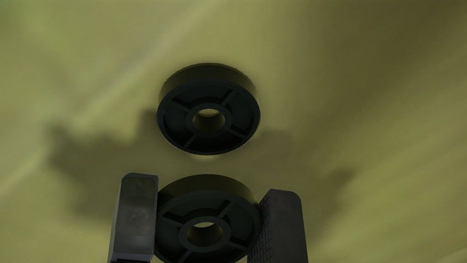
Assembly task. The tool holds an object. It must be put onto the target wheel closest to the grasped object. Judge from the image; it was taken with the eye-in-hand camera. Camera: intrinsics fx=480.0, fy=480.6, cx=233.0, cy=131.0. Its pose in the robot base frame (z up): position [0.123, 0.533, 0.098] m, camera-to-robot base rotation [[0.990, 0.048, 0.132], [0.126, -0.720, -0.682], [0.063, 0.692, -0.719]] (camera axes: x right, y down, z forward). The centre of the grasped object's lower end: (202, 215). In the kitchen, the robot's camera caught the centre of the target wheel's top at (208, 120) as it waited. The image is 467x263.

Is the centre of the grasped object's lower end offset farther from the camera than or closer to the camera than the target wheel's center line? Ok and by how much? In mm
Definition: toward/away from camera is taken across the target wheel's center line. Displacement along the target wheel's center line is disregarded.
10.1 mm farther

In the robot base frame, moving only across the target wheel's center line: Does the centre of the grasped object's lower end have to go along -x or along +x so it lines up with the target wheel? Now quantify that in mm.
1.0 mm +x

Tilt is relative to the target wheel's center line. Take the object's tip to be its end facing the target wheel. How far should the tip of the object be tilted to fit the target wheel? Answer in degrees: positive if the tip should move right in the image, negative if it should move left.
+3°

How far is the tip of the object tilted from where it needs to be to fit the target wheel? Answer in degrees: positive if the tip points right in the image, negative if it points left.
-3°

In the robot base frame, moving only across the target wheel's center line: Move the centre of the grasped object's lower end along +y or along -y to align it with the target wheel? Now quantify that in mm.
10.3 mm +y

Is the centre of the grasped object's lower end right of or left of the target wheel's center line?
left

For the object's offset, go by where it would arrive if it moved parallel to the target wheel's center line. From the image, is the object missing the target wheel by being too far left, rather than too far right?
Yes

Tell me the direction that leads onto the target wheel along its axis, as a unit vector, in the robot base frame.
[0.00, 0.00, -1.00]

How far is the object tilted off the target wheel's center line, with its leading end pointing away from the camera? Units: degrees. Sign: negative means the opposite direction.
+8

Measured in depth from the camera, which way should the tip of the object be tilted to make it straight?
Toward the camera

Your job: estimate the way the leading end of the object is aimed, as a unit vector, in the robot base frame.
[-0.05, -0.14, -0.99]
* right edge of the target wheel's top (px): (261, 119)
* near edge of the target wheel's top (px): (208, 78)
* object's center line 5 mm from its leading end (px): (204, 231)
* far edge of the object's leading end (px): (204, 252)
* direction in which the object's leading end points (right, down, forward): [-0.12, -0.59, 0.80]
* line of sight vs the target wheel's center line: 43°
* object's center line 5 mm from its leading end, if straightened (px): (203, 232)
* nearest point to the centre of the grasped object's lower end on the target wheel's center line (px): (211, 187)
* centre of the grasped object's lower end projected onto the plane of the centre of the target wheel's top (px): (201, 148)
